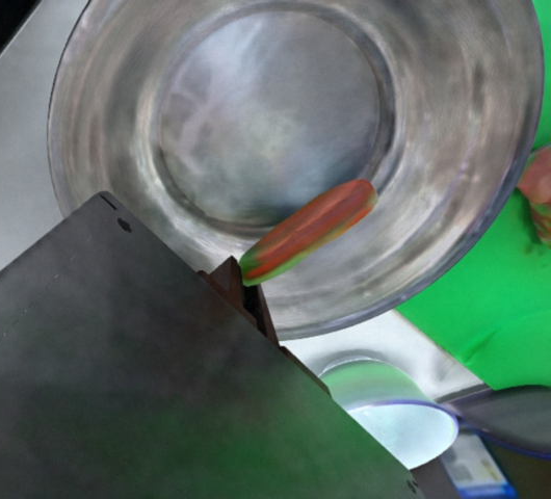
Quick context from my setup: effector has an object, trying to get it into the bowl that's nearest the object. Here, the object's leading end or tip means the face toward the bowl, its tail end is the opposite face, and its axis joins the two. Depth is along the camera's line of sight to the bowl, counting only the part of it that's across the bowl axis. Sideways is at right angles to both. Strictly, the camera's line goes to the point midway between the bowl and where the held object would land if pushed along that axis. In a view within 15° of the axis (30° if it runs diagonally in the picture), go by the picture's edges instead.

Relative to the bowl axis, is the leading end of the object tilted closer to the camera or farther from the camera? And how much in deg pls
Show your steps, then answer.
Leading end at (290, 217)
20 mm back along its center line: (297, 246)
If it were straight, that would be at (299, 242)
The difference has a component of 2.6 px farther from the camera
At about 1.74 px/mm, that's 2.6 / 1.74 = 1.5 mm
Its tail end leans asin(1.5 / 20) = 4° that way, so its leading end points closer to the camera
Answer: closer, 4 degrees

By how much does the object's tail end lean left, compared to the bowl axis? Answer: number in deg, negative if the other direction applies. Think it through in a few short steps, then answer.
Leading end at (290, 217)
20 mm back along its center line: (297, 246)
If it were straight, that would be at (299, 242)
The difference has a component of 3.6 px left
At about 2.3 px/mm, that's 3.6 / 2.3 = 1.6 mm
Its tail end leans asin(1.6 / 20) = 5° that way, so its leading end points right
Answer: 5

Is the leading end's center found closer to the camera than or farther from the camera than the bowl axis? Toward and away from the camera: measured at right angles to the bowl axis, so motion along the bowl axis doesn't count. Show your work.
Leading end at (290, 217), bowl at (289, 188)
Gap along the axis ≈ 4.1 mm
Pushed straight in, it lands at (289, 213)
Its miss has a component of 22.7 px farther from the camera
Scale that way ≈ 1.75 px/mm
Offset = 22.7 / 1.75 = 13.0 mm
Answer: farther
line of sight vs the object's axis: 40 degrees
